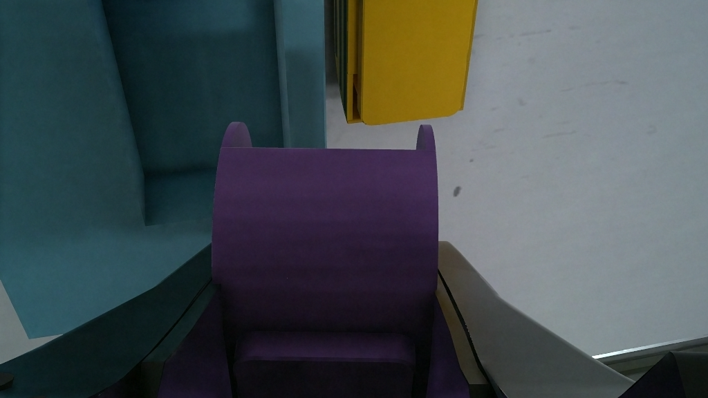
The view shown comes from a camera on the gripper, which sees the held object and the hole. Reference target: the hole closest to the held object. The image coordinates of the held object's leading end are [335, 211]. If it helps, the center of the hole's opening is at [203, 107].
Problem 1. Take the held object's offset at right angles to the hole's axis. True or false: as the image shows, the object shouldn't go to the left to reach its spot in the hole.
False

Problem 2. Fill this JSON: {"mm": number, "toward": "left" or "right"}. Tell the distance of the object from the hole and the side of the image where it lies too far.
{"mm": 22.3, "toward": "right"}

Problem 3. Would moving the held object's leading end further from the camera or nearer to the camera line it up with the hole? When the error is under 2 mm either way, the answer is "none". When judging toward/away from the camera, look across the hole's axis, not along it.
nearer

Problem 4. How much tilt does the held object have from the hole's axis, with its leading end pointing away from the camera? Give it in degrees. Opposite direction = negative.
2

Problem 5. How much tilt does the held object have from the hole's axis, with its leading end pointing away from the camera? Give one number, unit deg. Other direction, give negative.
2

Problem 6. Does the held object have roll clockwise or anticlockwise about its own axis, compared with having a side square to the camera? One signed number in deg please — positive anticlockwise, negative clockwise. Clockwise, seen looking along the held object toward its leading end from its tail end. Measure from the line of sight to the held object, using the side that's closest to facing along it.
3

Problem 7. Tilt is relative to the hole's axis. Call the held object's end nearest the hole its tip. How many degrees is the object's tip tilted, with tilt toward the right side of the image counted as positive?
12°

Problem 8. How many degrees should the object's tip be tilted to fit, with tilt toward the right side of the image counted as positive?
-12°

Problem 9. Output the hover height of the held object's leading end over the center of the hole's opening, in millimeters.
32.4 mm

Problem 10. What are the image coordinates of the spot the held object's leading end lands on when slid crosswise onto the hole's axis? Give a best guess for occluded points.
[214, 215]

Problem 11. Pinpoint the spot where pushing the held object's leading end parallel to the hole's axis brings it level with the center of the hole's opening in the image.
[308, 107]

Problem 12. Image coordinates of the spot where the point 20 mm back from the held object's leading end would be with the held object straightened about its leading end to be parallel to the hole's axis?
[355, 292]
